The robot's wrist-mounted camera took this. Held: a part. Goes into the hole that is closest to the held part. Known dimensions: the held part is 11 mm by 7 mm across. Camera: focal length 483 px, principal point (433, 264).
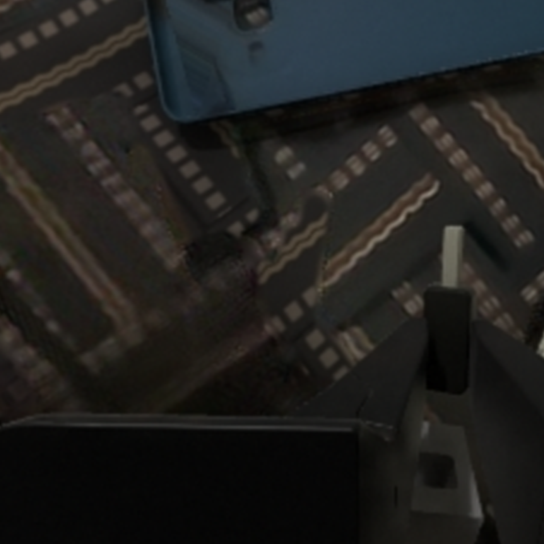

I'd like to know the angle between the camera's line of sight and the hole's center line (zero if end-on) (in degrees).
47

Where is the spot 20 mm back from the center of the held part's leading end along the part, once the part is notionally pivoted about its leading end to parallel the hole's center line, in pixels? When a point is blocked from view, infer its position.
(468, 312)

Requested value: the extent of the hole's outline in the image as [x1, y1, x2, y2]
[394, 448, 459, 490]

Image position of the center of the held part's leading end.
(445, 388)

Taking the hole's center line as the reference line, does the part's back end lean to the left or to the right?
Left

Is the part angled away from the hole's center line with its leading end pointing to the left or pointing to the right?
Right

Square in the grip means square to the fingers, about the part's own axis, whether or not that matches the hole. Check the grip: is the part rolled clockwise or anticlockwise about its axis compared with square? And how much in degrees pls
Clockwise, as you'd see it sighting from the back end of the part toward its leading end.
21° clockwise

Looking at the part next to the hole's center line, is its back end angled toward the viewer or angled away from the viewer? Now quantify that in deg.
11° away

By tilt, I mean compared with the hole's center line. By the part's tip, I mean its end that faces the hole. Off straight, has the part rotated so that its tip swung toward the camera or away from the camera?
Toward the camera

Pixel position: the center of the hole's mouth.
(425, 468)

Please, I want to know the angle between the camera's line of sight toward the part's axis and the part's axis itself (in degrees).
67

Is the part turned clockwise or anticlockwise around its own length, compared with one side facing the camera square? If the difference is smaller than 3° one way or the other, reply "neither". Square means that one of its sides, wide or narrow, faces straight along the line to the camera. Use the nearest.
Clockwise

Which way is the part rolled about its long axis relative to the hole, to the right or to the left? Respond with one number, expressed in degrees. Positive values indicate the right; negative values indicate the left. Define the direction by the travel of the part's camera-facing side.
-25

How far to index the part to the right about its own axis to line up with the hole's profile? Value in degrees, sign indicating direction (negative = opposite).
25

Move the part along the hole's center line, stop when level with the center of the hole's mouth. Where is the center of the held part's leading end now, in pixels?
(428, 444)

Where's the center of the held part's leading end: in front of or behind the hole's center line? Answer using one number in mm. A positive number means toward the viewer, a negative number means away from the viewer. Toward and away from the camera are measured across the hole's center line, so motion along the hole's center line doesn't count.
-8

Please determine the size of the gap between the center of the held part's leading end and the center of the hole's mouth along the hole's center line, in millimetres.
17
